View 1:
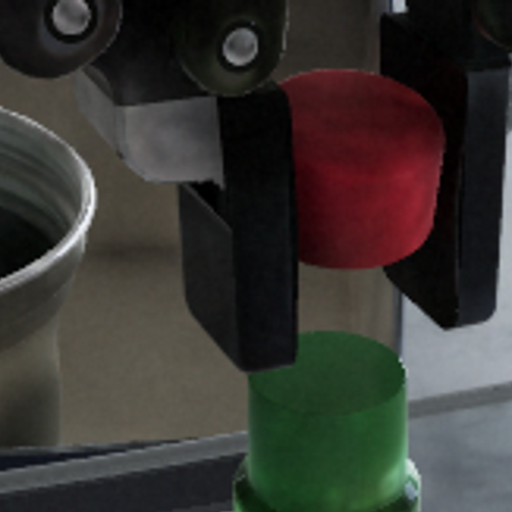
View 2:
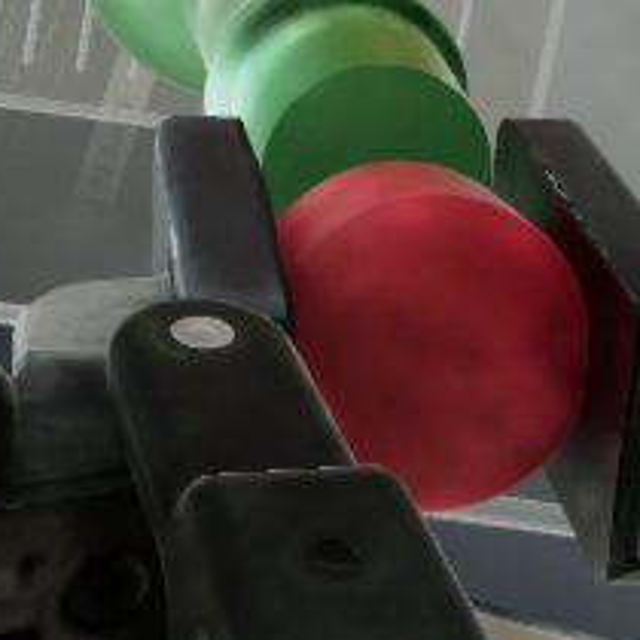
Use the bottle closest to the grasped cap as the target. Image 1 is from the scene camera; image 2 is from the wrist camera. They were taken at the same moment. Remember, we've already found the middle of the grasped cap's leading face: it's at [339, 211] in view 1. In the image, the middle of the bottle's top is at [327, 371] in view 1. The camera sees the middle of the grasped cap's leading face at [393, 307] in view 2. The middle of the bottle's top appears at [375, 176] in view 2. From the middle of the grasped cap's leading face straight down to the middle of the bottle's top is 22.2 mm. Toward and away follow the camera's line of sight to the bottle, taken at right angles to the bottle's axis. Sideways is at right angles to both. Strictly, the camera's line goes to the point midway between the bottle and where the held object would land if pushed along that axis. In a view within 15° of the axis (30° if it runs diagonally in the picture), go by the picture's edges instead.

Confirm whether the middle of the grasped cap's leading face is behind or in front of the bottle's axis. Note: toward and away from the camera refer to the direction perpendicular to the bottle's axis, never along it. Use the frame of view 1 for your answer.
Behind
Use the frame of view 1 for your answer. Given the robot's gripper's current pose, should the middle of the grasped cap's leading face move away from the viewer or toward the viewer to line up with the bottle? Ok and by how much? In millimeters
3.2 mm toward
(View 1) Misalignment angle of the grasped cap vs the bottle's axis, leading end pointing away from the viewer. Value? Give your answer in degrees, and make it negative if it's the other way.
9
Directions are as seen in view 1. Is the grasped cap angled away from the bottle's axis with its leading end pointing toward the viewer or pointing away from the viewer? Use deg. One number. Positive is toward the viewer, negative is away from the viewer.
-9
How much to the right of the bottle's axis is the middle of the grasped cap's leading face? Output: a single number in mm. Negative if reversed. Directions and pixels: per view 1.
1.6
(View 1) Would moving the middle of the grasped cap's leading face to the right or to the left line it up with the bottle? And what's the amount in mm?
1.6 mm left
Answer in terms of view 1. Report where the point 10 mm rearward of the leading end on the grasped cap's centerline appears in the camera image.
[345, 146]
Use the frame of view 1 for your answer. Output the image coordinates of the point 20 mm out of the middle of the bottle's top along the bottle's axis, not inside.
[327, 238]
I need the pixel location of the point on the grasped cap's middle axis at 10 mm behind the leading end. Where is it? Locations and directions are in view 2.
[424, 345]
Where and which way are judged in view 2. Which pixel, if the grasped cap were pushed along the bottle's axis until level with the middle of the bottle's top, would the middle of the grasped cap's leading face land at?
[343, 199]
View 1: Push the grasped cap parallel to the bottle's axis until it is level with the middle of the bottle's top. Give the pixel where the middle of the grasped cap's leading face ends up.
[339, 358]
